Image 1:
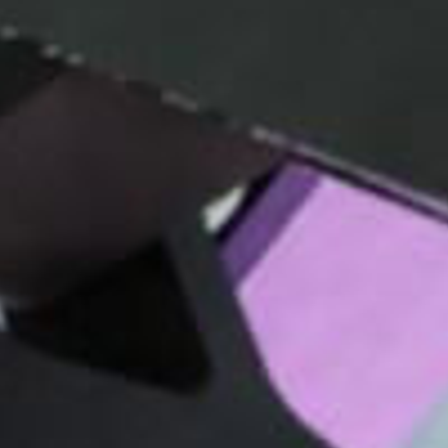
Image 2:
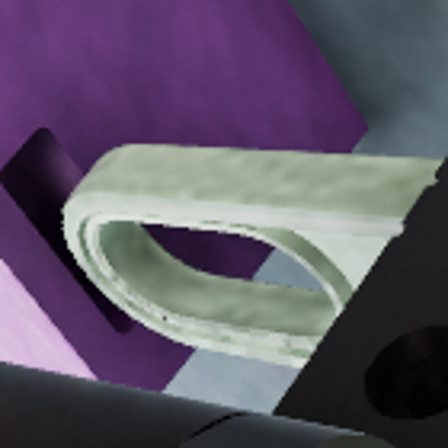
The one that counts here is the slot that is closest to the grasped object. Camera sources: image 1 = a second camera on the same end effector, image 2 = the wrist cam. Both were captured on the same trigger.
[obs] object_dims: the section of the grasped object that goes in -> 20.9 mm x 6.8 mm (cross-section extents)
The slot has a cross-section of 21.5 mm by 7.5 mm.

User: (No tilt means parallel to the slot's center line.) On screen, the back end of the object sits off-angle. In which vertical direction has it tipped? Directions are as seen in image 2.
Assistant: Down
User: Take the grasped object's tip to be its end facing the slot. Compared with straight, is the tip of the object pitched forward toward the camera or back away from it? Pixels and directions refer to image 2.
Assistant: The tip is pitched forward toward the camera.
